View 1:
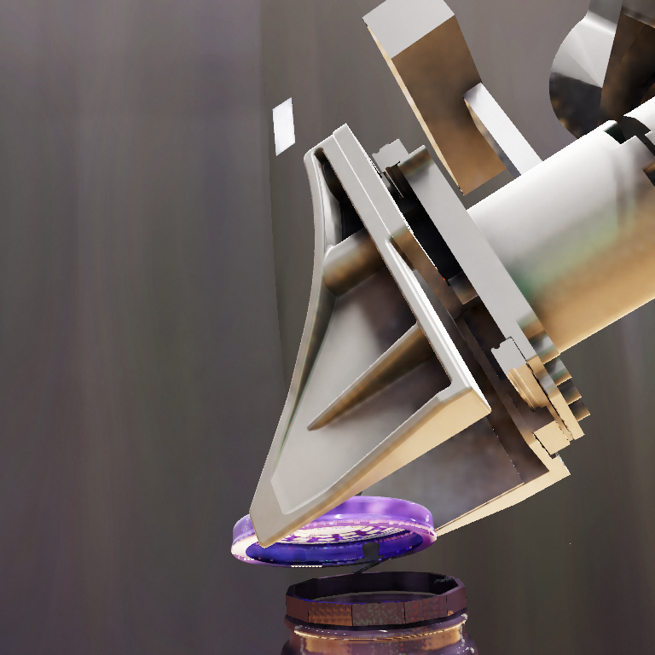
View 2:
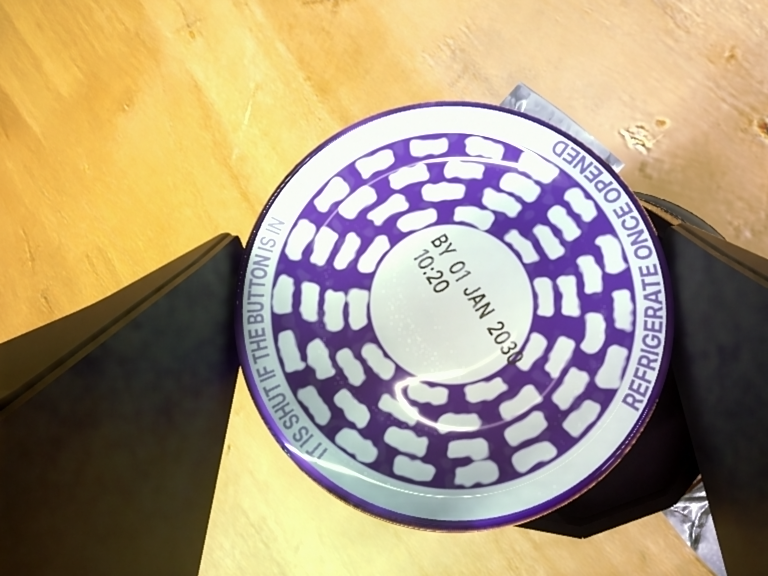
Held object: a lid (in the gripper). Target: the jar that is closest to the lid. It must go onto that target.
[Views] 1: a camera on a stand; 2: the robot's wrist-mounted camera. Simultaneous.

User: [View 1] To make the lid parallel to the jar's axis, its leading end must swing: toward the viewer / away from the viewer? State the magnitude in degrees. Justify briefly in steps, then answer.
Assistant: If it were straight, the lid would be seen about 83° from end-on
It's seen about 102° from end-on
Its rear end leans 102 - 83 = 19° away from the viewer, so its leading end points toward the viewer
Answer: Away, 19°

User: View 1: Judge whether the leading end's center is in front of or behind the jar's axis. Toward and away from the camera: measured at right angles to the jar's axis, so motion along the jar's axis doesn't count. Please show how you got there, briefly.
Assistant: Leading end at [334, 547], jar at [373, 585]
Gap along the axis ≈ 14.1 mm
Pushed straight on, it lands at [336, 592]
Its miss has a component of 5.2 px toward the viewer
Scale that way ≈ 0.54 px/mm
Offset = 5.2 / 0.54 = 9.6 mm
Answer: In front

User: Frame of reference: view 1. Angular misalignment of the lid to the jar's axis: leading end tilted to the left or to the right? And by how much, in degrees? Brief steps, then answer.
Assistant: Leading end at [334, 547]
10 mm back along its center line: [332, 517]
If it were straight, that would be at [332, 516]
The difference has a component of 0.7 px to the left
At about 3.02 px/mm, that's 0.7 / 3.02 = 0.2 mm
Its rear end leans asin(0.2 / 10) = 1° that way, so its leading end points to the right
Answer: Right, 1°

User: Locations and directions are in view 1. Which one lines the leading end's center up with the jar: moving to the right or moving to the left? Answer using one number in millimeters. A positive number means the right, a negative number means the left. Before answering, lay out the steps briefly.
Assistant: Leading end at [334, 547], jar at [373, 585]
Gap along the axis ≈ 14.1 mm
Pushed straight on, it lands at [336, 592]
Its miss has a component of 37.5 px to the left
Scale that way ≈ 3.03 px/mm
Offset = 37.5 / 3.03 = 12.4 mm
Answer: 12.4

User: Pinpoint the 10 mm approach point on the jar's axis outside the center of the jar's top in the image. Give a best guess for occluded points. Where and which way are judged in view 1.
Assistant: [372, 554]

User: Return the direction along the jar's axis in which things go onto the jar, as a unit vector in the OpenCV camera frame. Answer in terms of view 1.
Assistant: [0.05, 0.99, -0.15]

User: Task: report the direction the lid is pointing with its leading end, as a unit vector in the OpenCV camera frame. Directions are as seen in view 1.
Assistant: [0.06, 0.88, -0.46]

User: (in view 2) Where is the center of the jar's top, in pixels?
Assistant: [549, 356]

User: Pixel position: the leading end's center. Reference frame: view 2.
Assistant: [449, 311]

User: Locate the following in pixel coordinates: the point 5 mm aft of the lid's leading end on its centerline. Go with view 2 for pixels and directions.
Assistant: [450, 305]

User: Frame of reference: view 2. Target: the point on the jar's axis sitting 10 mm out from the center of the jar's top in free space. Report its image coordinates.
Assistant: [542, 357]

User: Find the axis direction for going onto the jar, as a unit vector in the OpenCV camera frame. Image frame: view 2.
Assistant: [0.33, 0.06, 0.94]

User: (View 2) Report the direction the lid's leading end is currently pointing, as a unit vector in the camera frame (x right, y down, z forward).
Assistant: [0.05, 0.22, 0.98]

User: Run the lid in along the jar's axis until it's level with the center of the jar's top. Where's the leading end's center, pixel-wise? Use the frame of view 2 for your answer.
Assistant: [469, 314]
